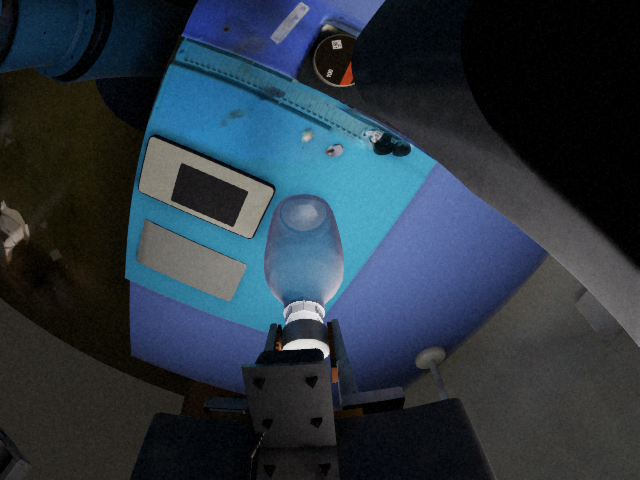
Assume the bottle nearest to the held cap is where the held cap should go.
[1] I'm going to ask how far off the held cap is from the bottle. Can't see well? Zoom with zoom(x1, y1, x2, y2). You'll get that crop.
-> zoom(250, 280, 350, 380)
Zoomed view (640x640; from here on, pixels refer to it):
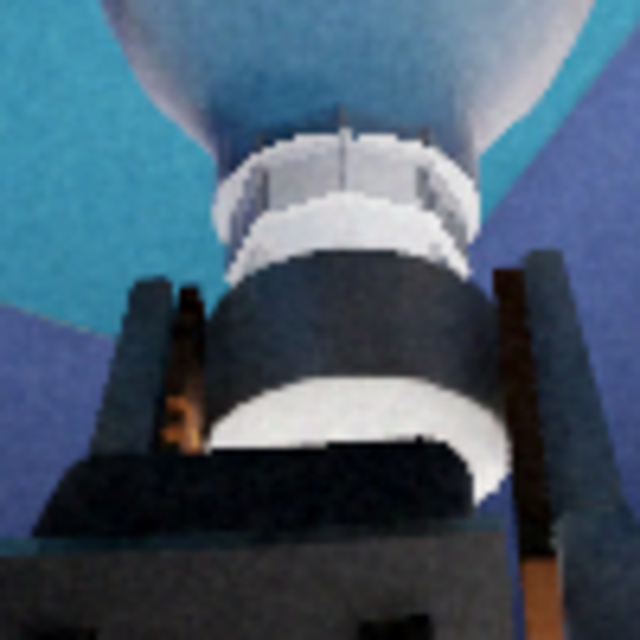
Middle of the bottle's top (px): [348, 274]
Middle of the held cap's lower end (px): [353, 333]
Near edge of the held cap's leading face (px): [352, 239]
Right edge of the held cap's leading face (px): [502, 329]
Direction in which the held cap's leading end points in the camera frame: [-0.05, -0.56, 0.82]
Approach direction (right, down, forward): [-0.05, -0.54, 0.84]
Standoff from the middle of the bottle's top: 5.0 mm
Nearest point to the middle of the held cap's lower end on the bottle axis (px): [348, 312]
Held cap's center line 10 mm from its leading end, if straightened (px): [355, 412]
